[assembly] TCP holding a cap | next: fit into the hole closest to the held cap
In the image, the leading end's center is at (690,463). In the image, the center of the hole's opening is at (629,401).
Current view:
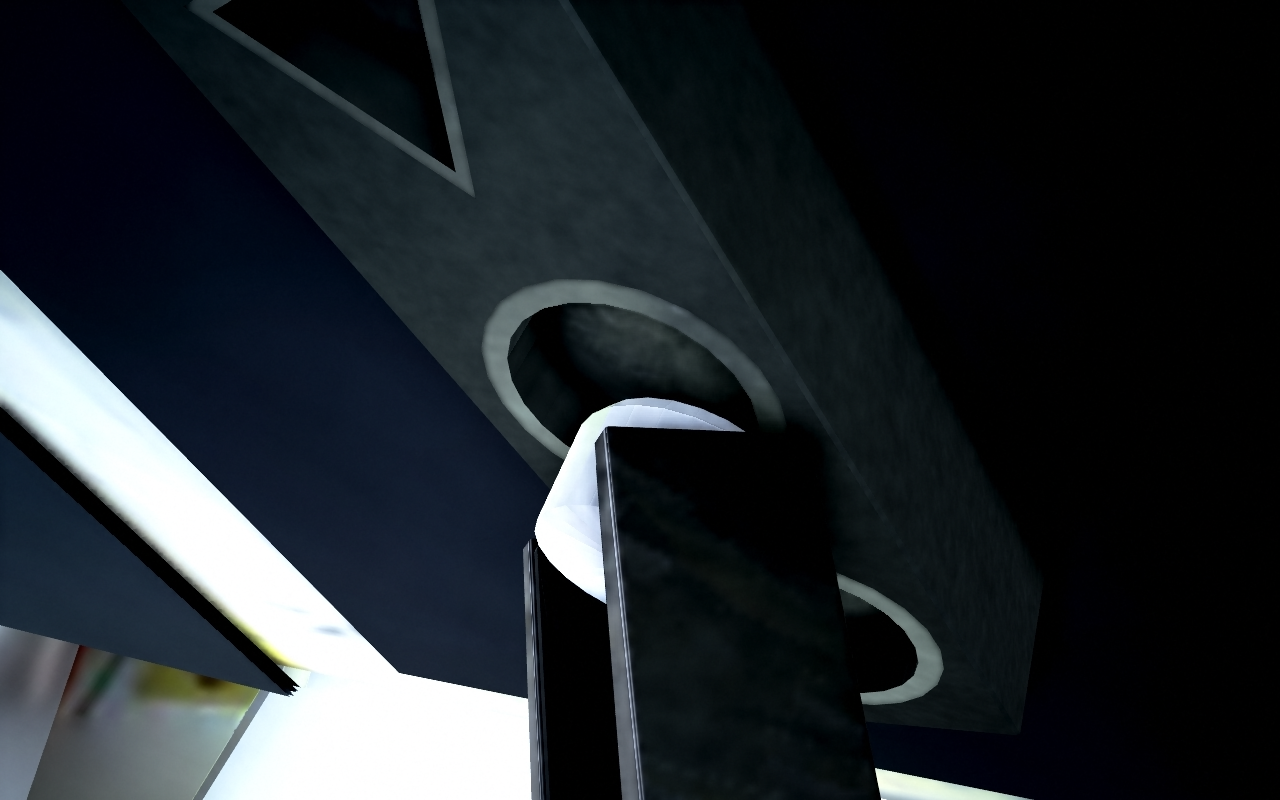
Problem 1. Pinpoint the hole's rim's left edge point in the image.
(508,346)

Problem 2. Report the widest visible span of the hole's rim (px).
269 px

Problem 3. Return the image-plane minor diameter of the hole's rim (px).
156 px

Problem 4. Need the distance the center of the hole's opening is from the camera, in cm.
13.1 cm

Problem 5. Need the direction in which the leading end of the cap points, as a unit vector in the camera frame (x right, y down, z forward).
[0.37, -0.76, 0.53]

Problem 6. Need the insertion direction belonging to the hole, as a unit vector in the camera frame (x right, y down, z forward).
[0.35, -0.73, 0.58]

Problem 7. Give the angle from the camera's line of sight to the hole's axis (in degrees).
55°

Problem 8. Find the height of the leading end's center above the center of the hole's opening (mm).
2 mm

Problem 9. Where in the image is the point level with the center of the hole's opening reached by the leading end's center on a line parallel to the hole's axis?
(695,451)

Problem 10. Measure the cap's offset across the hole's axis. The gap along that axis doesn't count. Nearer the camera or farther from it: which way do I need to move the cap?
Nearer the camera.

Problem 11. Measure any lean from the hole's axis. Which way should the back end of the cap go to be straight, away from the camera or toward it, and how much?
Toward the camera, 4 degrees.

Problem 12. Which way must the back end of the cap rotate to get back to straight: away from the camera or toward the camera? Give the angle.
Toward the camera, 4°

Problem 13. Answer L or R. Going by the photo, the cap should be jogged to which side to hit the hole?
L
